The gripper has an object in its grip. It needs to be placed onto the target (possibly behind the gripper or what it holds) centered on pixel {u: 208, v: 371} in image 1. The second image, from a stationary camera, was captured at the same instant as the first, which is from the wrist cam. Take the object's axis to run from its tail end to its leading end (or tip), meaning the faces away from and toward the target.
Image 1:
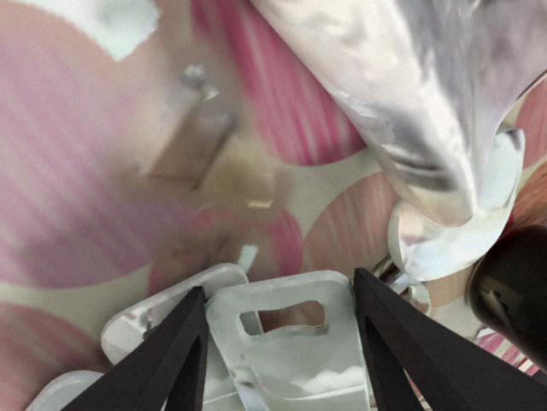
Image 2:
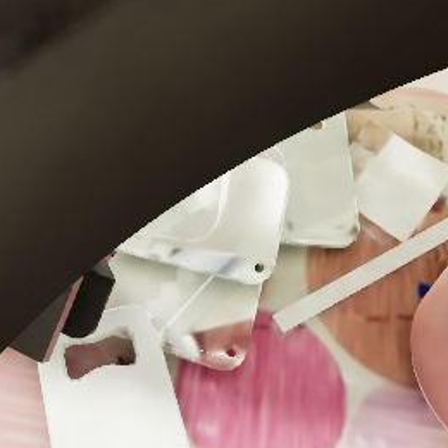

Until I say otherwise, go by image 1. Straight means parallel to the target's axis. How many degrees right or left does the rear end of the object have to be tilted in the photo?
27° right.
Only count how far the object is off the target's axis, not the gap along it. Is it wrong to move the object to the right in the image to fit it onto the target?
Yes
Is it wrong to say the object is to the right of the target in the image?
No
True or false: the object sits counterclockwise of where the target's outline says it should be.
True.
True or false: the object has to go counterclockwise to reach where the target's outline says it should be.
False.
